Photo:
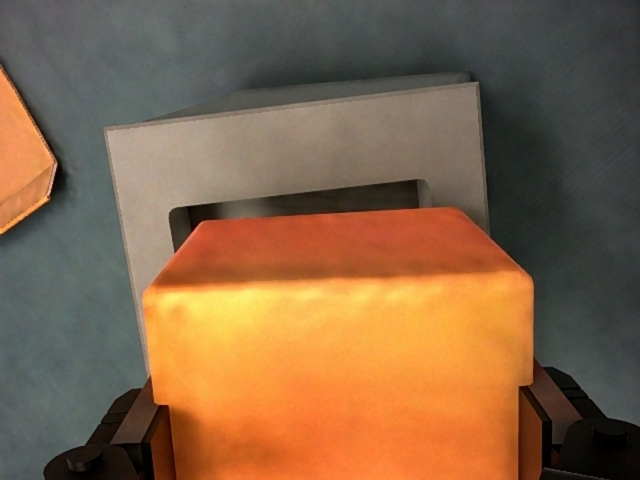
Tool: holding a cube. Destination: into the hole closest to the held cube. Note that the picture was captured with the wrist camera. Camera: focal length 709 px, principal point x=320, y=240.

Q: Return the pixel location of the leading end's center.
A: x=336, y=334
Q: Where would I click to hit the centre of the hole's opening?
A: x=313, y=316
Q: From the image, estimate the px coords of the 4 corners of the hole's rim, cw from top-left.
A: x=167, y=208, x=430, y=177, x=451, y=417, x=205, y=445
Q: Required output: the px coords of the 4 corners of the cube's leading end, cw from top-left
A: x=198, y=220, x=461, y=205, x=465, y=441, x=221, y=455
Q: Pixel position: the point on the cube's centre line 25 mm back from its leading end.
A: x=339, y=370
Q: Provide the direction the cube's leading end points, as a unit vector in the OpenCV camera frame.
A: [0.00, -0.21, 0.98]
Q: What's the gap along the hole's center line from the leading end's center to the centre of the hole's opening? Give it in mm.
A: 5.5 mm
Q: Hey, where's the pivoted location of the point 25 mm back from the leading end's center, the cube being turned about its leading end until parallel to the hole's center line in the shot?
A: x=339, y=369
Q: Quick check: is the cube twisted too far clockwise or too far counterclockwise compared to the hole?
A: clockwise
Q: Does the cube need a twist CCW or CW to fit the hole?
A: It needs a 3° twist CCW.
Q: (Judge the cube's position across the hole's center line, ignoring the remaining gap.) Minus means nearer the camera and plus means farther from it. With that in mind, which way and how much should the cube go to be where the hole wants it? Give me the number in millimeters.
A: -3.8 mm
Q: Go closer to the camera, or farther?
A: Closer.
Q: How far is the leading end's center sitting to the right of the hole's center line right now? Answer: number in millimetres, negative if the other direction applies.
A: 6.3
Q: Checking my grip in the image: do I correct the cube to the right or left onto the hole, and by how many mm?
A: Left, 6.3 mm
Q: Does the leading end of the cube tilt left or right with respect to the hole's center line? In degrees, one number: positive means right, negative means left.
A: 0
